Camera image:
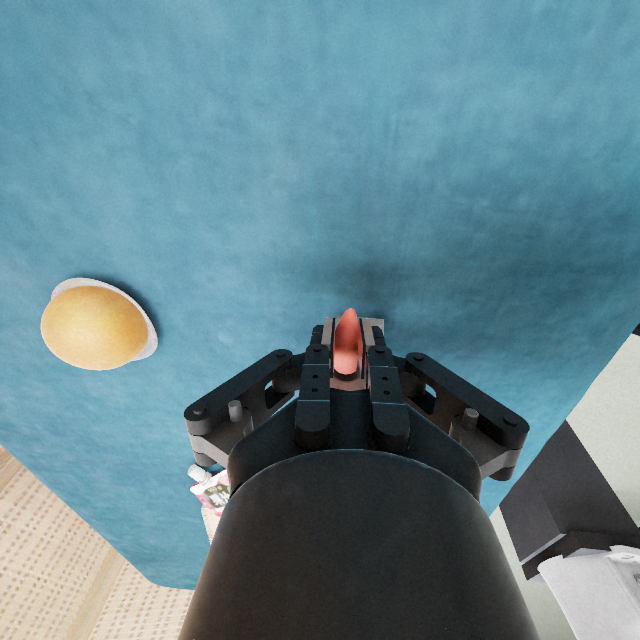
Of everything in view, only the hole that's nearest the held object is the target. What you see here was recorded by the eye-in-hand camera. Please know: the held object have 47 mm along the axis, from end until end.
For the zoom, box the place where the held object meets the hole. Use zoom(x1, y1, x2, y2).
zoom(280, 290, 400, 410)
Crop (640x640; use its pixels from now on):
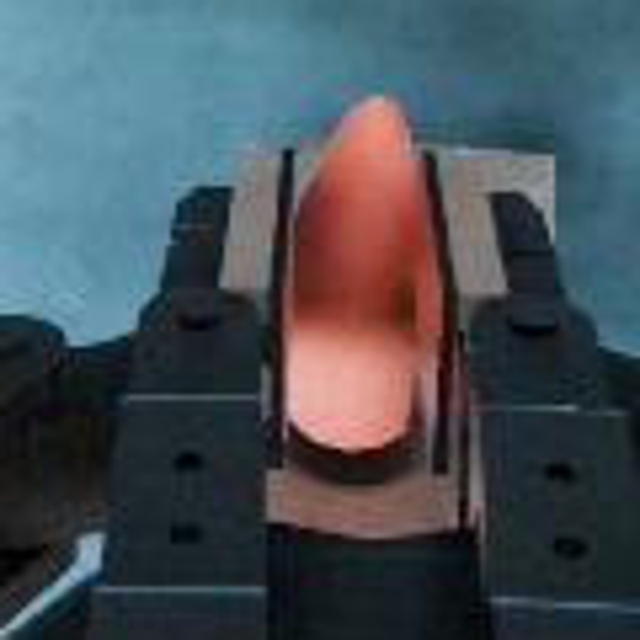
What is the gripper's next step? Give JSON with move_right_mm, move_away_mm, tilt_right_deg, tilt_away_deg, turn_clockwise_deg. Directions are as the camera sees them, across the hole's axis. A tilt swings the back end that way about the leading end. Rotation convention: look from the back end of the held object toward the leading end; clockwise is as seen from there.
{"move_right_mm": 0.0, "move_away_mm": -2.1, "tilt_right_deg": -1, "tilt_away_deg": -3, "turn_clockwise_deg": 0}
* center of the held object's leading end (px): x=350, y=406
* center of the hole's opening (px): x=349, y=433
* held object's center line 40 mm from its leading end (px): x=365, y=144
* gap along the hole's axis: 2.6 mm
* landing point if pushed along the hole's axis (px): x=349, y=421
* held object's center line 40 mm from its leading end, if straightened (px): x=357, y=154
